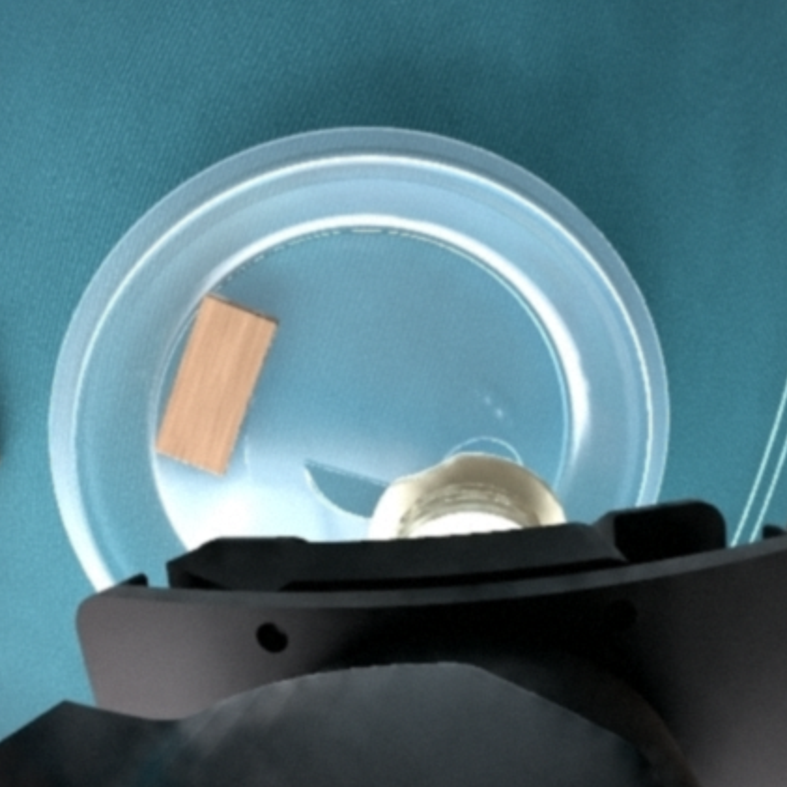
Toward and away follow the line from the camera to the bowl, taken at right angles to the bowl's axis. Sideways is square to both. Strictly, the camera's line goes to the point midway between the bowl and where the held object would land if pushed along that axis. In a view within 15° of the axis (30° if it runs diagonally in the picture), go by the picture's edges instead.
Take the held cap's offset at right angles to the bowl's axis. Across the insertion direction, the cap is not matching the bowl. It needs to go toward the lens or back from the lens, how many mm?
Toward the lens, 23 mm.
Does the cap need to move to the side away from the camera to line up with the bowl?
No
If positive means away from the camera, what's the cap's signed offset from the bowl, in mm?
+23 mm
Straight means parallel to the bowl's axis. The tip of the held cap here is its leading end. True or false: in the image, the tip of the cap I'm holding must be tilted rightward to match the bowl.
False
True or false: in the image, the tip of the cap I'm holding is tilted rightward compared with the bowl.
True
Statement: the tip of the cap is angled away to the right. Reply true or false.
true
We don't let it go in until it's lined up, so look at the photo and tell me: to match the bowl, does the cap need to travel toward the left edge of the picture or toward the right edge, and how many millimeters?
Toward the left edge, 17 mm
